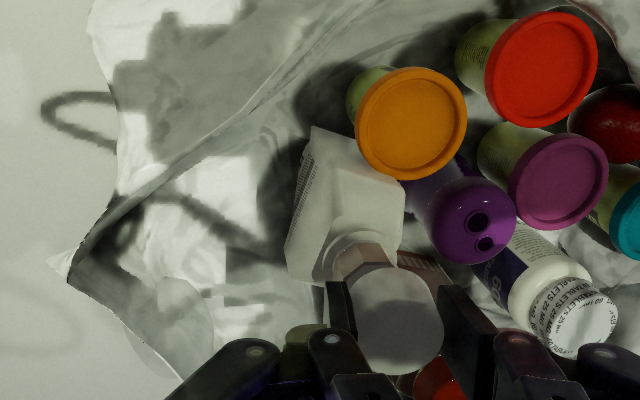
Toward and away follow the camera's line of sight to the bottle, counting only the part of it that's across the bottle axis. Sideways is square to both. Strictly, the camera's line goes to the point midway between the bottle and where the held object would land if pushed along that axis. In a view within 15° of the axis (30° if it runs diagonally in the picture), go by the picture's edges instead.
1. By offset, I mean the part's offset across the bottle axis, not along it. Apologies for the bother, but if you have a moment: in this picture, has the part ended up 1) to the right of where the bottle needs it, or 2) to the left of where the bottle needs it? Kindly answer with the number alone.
1

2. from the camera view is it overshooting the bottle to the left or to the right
to the right

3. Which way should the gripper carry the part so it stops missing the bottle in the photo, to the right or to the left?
It should carry it to the left.

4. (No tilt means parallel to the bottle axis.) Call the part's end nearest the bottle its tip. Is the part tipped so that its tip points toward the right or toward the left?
Its tip points toward the right.

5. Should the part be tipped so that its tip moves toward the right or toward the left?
Its tip should move toward the left.

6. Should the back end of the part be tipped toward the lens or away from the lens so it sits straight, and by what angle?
Away from the lens, 6°

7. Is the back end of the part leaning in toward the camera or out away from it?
toward
